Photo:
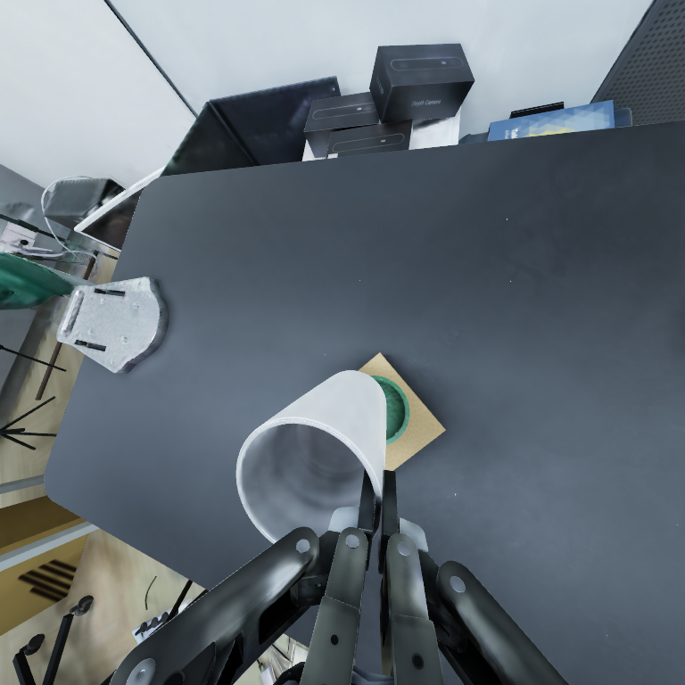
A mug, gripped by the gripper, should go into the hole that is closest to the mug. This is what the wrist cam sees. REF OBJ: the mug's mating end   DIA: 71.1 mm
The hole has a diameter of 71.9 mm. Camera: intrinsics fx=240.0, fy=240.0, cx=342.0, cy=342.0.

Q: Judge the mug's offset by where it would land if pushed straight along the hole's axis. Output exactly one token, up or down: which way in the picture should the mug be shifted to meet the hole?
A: down

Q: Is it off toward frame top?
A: Yes

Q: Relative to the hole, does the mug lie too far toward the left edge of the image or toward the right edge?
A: It lies too far toward the left edge.

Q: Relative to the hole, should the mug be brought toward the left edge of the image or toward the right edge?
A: It should be brought toward the right edge.

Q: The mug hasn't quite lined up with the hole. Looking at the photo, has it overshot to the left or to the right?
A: It has overshot to the left.

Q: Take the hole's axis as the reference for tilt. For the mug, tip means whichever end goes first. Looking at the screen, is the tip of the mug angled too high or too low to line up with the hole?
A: Too high

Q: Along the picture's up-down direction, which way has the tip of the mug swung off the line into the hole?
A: Upward
